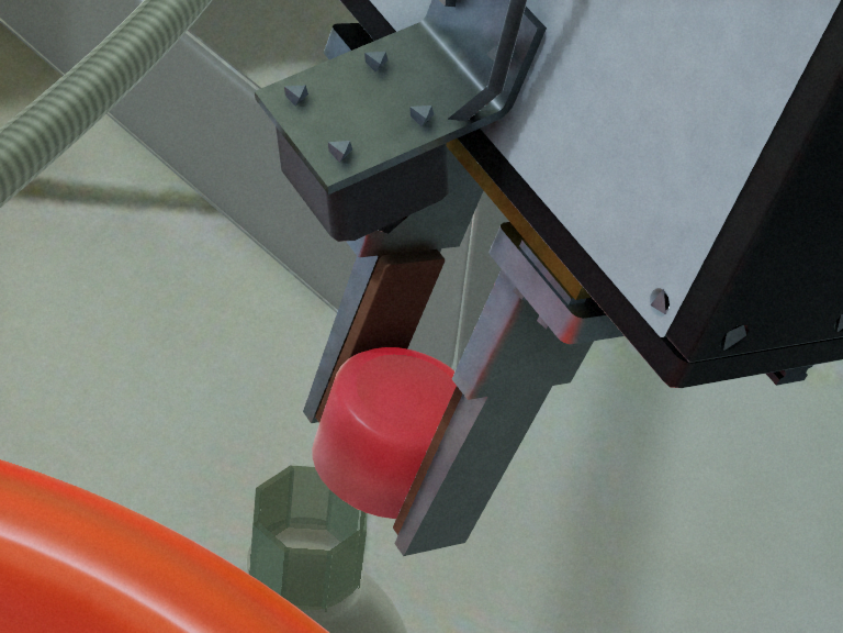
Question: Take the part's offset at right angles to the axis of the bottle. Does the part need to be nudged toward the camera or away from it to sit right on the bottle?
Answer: Toward it
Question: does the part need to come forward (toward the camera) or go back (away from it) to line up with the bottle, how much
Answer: forward, 4.9 mm
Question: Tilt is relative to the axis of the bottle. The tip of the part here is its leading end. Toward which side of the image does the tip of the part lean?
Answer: Left
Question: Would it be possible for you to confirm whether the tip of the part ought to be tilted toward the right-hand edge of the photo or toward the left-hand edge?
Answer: It ought to be tilted toward the right-hand edge.
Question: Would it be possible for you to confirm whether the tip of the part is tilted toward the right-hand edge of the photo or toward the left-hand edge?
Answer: It is tilted toward the left-hand edge.
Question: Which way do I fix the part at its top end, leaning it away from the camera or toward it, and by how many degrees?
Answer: Toward the camera, 6°
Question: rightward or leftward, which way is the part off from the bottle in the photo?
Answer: rightward
